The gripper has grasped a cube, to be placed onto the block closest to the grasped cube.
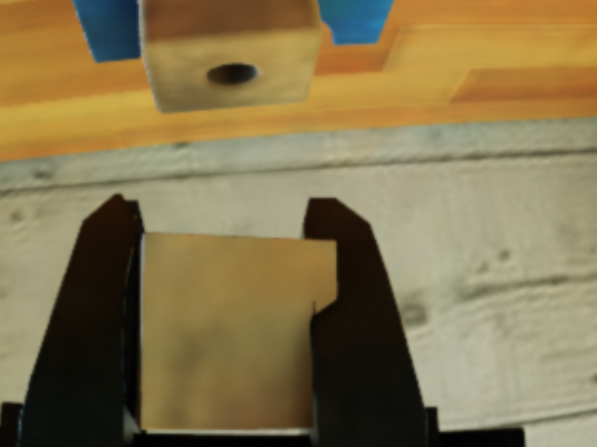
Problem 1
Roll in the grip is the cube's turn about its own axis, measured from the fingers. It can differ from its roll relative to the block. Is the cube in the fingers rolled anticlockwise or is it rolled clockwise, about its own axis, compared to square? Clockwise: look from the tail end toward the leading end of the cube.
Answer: clockwise
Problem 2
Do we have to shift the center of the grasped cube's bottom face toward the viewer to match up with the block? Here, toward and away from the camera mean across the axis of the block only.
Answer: yes
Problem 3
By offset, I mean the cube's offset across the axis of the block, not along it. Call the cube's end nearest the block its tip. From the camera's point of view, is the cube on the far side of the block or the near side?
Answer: The far side
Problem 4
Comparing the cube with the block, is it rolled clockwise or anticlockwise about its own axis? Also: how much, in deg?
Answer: clockwise, 11°
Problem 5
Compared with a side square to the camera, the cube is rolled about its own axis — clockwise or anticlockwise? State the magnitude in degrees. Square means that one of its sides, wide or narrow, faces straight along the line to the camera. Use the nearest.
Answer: clockwise, 10°
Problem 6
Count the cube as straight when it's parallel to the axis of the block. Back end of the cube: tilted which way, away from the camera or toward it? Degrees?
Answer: Away from the camera, 2°
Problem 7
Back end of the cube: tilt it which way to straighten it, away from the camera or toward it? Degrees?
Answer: Toward the camera, 2°
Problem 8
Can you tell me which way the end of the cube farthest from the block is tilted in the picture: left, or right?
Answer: Left
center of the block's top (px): (232, 78)
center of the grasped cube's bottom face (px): (225, 252)
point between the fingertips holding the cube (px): (223, 230)
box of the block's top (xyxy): [138, 32, 325, 117]
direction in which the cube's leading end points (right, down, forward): [0.01, -0.99, 0.17]
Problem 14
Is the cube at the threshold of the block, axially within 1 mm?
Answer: no
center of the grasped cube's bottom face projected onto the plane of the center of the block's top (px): (210, 84)
